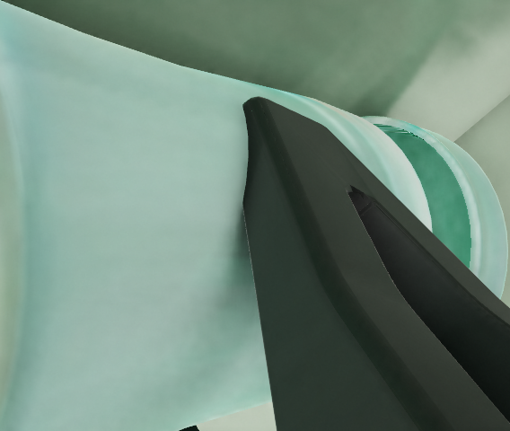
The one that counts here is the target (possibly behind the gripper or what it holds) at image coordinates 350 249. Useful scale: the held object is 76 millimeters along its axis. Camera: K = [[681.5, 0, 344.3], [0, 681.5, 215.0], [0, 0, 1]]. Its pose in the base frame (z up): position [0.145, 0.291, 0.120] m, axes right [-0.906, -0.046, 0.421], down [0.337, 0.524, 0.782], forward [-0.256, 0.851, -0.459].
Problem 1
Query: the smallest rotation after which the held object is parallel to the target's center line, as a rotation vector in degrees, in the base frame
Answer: [8, 7, 0]

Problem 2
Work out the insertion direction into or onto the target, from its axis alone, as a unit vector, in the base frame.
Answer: [-0.67, 0.74, 0.00]

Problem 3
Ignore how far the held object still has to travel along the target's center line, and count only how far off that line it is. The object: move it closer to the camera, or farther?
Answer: Closer

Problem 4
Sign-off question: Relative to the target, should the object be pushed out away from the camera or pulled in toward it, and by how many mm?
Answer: In toward the camera, 2.3 mm

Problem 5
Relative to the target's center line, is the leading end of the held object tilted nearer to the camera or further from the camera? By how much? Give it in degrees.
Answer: further, 7°

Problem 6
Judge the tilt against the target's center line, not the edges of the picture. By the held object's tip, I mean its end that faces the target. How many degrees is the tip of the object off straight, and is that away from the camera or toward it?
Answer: 7°, away from the camera

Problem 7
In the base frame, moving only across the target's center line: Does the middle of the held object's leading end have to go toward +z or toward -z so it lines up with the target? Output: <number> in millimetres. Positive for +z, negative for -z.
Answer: 1.4

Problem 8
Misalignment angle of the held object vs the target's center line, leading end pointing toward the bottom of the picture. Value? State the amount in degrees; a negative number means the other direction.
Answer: -7

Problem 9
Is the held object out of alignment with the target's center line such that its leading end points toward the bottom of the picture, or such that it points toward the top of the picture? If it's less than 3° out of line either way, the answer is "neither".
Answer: up
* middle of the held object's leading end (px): [306, 241]
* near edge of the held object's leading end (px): [431, 266]
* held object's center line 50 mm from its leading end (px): [62, 247]
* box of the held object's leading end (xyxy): [202, 107, 433, 378]
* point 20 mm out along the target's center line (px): [279, 233]
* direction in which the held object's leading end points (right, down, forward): [0.49, 0.02, 0.87]

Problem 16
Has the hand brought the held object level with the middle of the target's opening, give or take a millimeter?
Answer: no
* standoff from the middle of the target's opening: 10.0 mm
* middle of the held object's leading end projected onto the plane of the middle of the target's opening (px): [340, 249]
